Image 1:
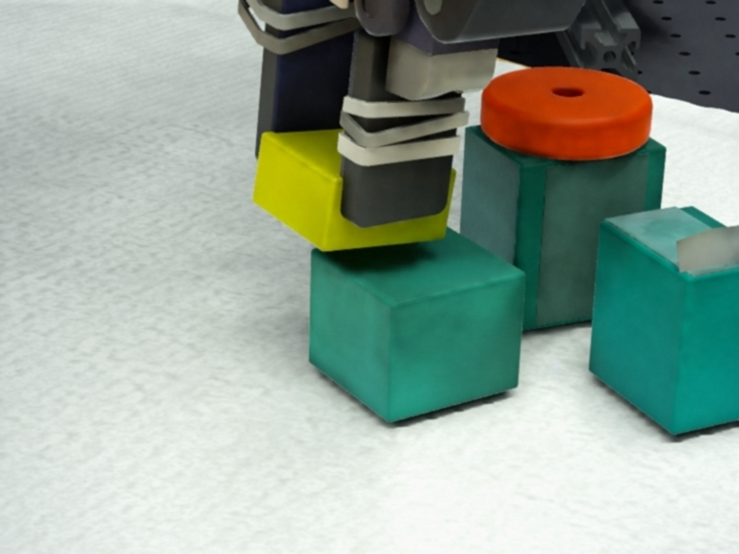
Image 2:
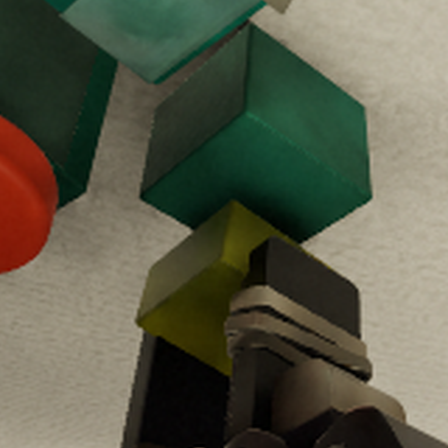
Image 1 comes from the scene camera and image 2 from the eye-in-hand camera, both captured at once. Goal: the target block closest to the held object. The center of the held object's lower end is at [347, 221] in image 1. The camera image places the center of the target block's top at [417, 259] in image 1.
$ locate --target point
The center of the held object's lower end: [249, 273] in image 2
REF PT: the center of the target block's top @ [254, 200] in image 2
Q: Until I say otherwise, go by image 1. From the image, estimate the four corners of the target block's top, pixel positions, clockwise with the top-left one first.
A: [308, 247], [439, 219], [528, 272], [392, 304]

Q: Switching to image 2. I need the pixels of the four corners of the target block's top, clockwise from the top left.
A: [135, 199], [244, 110], [375, 200], [261, 271]

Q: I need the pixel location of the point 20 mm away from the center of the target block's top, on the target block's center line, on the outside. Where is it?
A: [248, 290]

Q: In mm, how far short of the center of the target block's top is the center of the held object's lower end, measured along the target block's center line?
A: 5.9 mm

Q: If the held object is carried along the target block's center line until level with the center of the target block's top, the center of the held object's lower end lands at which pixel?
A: [250, 249]

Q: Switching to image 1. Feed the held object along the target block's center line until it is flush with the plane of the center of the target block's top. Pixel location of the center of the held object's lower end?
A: [346, 248]

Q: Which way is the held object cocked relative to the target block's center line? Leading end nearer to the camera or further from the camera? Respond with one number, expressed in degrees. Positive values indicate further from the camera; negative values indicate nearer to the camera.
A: -2

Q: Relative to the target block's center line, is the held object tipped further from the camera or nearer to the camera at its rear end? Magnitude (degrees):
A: further, 2°

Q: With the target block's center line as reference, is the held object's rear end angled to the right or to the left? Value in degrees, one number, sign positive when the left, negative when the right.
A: -7

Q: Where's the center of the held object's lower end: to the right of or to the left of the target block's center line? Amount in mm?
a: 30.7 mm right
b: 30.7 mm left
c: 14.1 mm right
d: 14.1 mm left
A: d

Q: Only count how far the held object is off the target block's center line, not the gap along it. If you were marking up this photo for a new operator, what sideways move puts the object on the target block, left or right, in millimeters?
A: Right, 14.1 mm

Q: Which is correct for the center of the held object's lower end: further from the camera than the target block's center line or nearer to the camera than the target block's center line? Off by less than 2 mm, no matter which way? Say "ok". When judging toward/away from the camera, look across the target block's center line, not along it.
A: further

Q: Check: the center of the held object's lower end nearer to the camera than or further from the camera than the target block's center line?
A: further

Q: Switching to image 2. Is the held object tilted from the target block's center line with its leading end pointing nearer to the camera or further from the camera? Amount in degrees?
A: further, 7°

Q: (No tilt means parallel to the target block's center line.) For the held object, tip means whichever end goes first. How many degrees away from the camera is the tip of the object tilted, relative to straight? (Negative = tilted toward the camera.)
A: 7°
